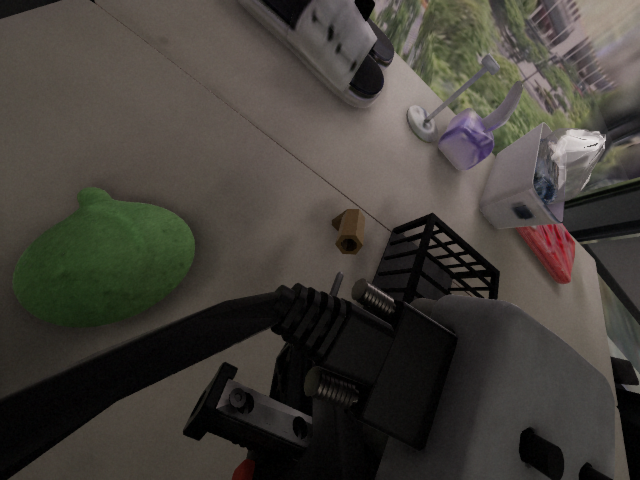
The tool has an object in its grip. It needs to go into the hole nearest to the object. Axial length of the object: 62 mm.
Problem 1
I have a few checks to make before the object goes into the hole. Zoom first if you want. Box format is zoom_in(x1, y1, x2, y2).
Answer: zoom_in(300, 200, 400, 300)
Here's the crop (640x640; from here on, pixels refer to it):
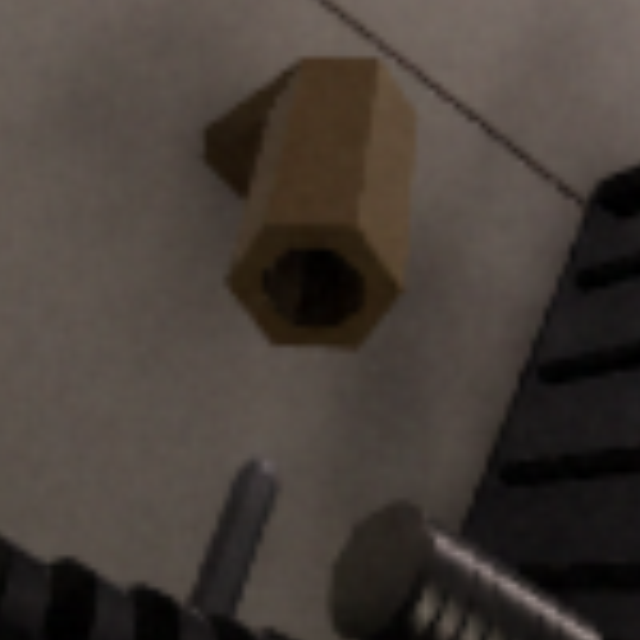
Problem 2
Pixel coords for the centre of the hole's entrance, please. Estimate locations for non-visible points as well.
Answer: [312, 288]
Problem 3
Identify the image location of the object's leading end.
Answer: [263, 465]
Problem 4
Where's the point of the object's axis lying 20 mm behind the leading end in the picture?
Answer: [215, 596]
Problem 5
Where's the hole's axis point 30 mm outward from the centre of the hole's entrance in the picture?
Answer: [289, 422]
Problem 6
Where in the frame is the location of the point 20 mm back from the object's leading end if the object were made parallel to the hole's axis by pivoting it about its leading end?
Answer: [241, 582]
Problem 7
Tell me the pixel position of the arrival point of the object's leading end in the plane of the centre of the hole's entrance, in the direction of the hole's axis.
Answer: [293, 305]
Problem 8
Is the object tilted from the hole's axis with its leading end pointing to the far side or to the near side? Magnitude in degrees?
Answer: Near side, 13 degrees
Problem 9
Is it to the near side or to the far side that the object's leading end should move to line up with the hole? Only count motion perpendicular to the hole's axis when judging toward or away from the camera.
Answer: Near side
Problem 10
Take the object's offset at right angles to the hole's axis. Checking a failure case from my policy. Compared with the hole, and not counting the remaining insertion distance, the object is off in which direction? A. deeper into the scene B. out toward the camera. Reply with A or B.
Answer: A
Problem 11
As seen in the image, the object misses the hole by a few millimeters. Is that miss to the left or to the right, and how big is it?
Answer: To the left, 2 mm
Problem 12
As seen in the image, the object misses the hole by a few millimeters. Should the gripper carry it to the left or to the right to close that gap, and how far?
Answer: To the right, 2 mm
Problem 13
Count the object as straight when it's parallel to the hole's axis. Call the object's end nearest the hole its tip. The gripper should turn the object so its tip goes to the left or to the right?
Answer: So the tip goes to the left.
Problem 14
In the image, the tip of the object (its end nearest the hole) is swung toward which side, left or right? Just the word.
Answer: right
